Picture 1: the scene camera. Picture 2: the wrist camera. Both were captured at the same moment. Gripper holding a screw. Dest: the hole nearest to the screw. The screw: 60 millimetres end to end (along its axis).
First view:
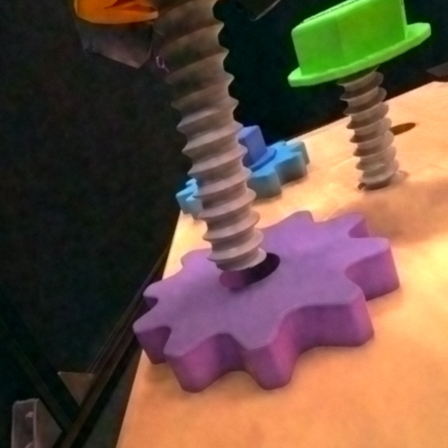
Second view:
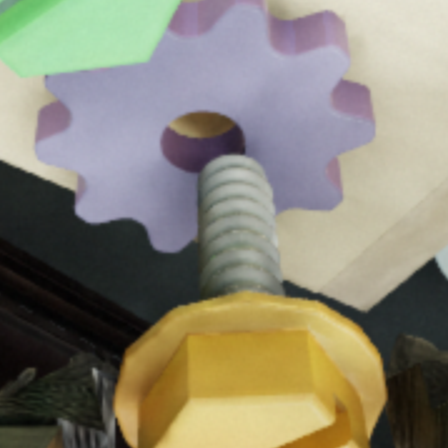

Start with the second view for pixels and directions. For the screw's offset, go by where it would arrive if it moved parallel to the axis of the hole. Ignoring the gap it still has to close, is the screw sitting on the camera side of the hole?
No
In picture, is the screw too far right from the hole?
Yes
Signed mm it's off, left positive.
-4.4 mm
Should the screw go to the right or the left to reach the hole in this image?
The left
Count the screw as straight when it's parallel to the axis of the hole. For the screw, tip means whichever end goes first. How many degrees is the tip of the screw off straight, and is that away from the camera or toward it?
11°, away from the camera
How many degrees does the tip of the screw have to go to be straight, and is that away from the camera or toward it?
11°, toward the camera
